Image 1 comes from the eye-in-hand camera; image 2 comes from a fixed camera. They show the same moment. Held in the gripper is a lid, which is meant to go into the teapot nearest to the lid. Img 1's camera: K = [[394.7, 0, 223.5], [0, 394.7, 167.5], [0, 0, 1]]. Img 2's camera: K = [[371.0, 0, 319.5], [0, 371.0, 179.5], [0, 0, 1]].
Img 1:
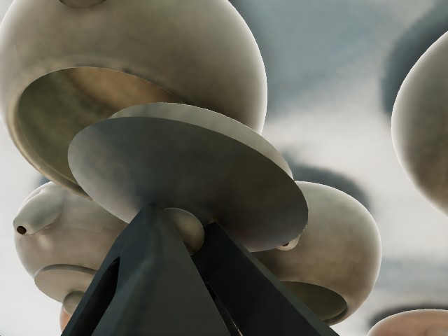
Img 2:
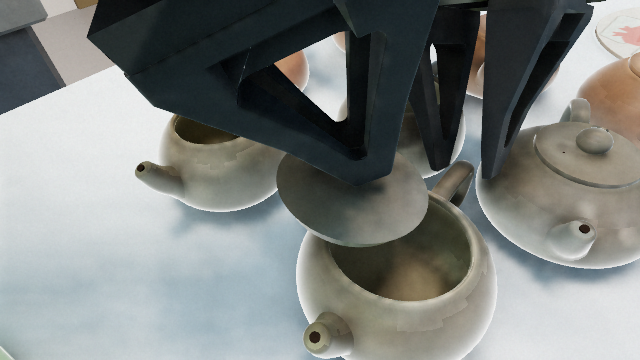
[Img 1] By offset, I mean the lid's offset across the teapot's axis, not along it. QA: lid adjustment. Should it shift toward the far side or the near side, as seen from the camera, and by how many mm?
Far side, 9.3 mm
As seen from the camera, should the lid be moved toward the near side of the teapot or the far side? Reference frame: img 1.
far
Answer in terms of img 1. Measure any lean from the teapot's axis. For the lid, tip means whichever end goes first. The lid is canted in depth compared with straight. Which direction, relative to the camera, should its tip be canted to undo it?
Away from the camera
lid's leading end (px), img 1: (194, 171)
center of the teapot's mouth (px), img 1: (115, 149)
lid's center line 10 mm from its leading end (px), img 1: (183, 205)
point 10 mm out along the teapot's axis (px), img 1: (103, 177)
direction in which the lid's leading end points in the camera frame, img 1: [0.22, -0.81, 0.55]
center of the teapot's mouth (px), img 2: (398, 236)
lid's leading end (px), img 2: (349, 196)
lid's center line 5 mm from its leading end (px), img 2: (351, 187)
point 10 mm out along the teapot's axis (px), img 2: (400, 219)
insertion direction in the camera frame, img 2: [0.05, 0.71, 0.70]
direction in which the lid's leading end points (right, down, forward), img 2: [-0.12, 0.72, 0.69]
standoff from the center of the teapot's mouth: 0.69 cm
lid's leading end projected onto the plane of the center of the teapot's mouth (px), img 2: (349, 207)
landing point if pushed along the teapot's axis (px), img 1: (199, 152)
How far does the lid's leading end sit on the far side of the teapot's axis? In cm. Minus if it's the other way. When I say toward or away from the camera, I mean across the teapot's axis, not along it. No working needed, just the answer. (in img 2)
1.22
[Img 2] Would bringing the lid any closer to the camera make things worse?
No
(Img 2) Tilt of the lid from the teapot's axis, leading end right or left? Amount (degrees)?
10° left
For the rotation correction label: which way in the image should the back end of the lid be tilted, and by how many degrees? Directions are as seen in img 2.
Left, 10°
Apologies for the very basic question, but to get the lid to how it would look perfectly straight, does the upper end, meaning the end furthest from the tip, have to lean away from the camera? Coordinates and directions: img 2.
No
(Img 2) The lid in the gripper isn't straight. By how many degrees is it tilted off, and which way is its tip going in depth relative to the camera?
3°, tip toward the camera
